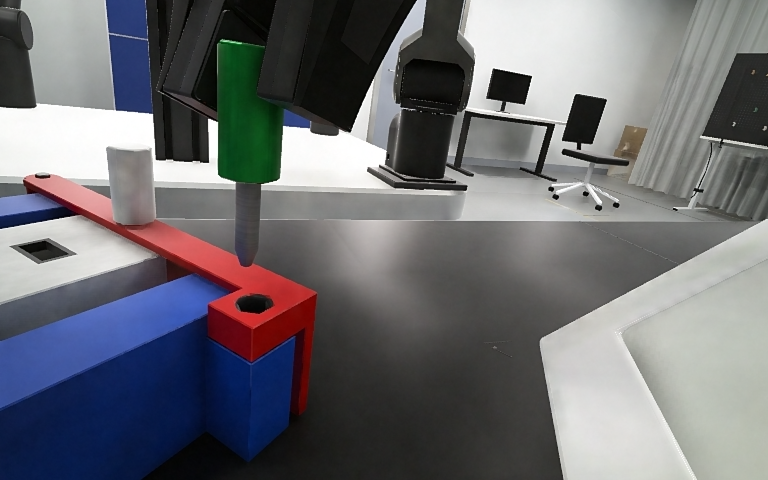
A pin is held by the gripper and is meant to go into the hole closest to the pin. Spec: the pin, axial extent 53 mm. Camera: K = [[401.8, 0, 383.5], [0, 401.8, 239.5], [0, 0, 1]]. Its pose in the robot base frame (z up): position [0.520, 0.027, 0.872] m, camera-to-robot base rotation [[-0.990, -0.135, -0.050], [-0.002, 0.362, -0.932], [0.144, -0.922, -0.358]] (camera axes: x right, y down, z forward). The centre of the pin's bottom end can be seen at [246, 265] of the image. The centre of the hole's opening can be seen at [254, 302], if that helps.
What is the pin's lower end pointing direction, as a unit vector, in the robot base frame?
[0.01, -0.01, -1.00]
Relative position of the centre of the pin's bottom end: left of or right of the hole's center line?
Left
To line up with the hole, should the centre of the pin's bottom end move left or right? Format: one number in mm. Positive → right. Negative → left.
2.3
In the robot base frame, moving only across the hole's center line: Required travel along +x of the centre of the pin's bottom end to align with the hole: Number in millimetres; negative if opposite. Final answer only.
-4.0
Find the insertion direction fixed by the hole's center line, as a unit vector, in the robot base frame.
[0.00, 0.00, -1.00]
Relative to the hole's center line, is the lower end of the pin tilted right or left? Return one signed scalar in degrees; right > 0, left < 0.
0
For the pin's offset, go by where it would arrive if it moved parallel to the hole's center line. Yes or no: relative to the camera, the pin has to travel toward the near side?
Yes
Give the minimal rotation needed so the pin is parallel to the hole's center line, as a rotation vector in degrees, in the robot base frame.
[1, 1, 0]
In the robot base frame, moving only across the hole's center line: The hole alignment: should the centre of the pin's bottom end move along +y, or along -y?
+y
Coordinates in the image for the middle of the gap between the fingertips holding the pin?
[252, 117]
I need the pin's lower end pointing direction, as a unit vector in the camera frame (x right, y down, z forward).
[-0.15, 0.92, 0.37]
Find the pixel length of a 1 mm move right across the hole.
4.1
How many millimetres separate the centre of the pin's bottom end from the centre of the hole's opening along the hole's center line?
7.6 mm
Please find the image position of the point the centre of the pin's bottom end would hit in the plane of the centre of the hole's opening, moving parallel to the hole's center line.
[245, 290]
